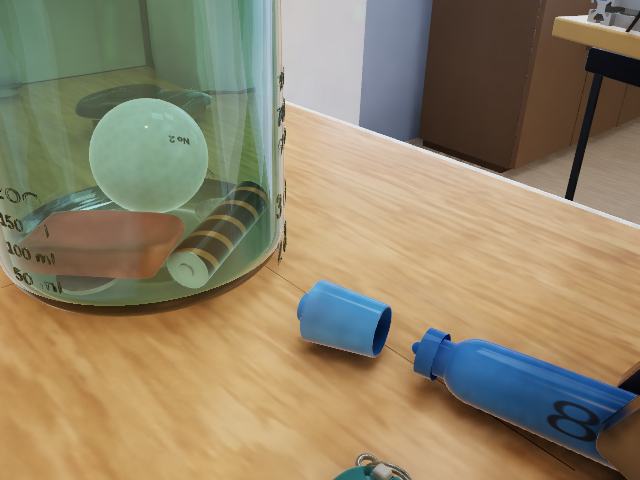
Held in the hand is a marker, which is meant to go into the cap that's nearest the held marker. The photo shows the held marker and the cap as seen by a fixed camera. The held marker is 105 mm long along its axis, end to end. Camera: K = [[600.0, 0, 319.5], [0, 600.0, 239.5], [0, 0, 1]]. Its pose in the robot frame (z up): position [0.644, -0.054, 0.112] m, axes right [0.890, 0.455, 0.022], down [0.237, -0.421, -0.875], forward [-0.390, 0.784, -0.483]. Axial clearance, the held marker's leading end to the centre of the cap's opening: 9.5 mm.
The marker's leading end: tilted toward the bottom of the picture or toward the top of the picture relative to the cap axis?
Up
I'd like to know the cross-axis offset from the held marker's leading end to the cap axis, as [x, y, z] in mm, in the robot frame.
[0.0, 2.1, -0.1]
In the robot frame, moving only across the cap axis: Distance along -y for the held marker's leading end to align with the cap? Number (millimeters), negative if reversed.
-2.1
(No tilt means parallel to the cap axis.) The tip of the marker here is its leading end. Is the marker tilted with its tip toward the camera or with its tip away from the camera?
It's tilted 4° with its tip away from the camera.
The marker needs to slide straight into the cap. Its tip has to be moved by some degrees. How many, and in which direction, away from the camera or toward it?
4 degrees, toward the camera.
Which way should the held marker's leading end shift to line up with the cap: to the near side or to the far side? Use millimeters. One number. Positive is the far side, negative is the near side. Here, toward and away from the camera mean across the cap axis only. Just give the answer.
1.7
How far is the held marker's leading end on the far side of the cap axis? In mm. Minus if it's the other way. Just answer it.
-1.7
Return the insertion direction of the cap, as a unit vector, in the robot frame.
[-1.00, 0.00, 0.00]
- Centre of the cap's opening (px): [382, 331]
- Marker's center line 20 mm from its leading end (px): [483, 374]
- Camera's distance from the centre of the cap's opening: 17.0 cm
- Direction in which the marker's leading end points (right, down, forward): [-0.84, -0.28, 0.47]
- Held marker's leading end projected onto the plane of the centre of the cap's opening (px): [379, 335]
